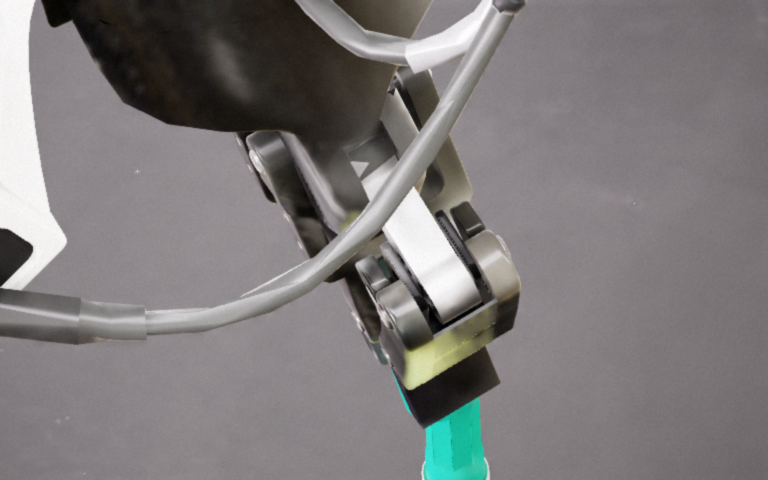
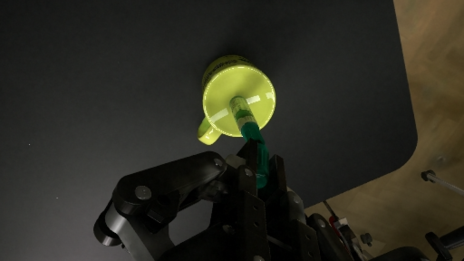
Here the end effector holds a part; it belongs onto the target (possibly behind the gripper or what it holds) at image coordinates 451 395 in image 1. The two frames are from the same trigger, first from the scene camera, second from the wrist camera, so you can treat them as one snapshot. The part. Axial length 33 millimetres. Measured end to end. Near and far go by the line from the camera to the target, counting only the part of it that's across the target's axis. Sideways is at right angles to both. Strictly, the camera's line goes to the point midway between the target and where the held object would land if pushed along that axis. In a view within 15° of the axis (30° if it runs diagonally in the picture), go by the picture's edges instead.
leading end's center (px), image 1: [440, 393]
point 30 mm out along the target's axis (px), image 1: [447, 317]
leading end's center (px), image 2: [257, 153]
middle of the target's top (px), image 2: [256, 145]
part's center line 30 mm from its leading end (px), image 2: [257, 178]
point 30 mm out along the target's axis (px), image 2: [265, 164]
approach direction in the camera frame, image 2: [-0.10, -0.36, 0.93]
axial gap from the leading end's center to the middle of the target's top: 0.49 cm
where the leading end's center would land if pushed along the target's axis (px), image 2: [255, 150]
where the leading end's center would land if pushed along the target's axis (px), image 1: [441, 405]

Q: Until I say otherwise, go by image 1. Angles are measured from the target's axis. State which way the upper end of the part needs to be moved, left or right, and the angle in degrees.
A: Right, 12 degrees

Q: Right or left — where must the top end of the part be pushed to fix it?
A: It must be pushed to the right.

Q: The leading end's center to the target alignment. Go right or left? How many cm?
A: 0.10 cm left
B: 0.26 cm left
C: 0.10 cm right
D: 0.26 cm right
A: D

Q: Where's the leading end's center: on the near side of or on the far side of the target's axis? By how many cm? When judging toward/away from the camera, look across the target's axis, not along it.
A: near side, 0.27 cm

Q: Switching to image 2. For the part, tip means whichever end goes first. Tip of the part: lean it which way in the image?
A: Left
